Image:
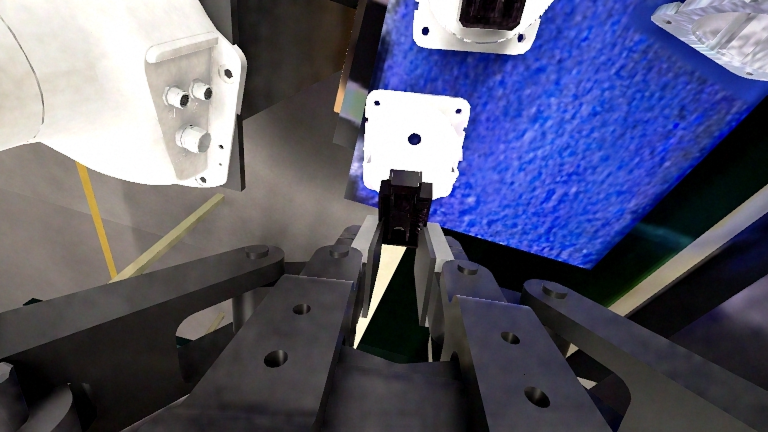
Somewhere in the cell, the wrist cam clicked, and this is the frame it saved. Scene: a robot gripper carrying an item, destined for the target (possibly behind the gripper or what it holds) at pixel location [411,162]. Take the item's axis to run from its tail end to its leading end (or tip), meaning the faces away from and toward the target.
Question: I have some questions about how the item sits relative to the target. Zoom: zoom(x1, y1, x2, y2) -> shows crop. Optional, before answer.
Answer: zoom(300, 70, 500, 270)
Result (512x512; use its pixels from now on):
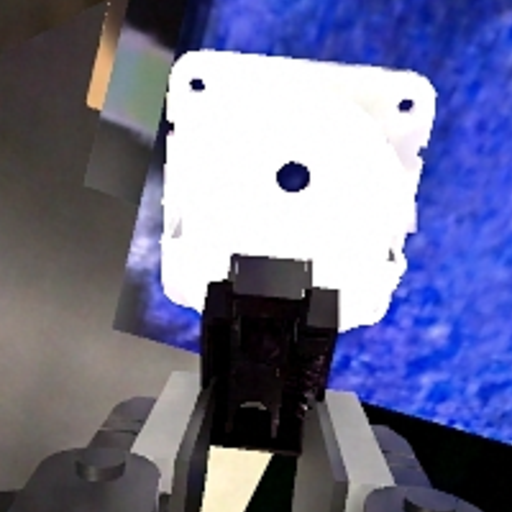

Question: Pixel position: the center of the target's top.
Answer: (285, 236)

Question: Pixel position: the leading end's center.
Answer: (266, 345)

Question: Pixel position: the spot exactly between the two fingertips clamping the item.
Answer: (255, 457)

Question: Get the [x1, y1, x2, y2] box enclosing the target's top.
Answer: [161, 104, 416, 345]

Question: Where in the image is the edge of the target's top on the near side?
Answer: (293, 102)

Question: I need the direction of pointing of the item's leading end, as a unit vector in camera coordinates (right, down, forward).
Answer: [0.12, -0.76, 0.64]

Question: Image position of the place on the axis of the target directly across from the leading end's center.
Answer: (283, 293)

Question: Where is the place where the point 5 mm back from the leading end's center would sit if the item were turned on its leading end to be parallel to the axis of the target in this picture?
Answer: (265, 363)

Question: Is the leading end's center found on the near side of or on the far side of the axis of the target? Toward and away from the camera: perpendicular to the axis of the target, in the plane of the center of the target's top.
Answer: Far side

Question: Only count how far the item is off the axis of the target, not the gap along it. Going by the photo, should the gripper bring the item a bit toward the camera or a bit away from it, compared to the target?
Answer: A bit toward the camera, 8.6 mm.

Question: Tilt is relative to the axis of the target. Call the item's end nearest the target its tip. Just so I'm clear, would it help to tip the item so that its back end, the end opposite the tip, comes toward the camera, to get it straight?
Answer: Yes

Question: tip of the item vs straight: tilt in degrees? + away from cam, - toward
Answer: -16°

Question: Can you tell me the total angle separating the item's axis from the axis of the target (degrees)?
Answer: 16°
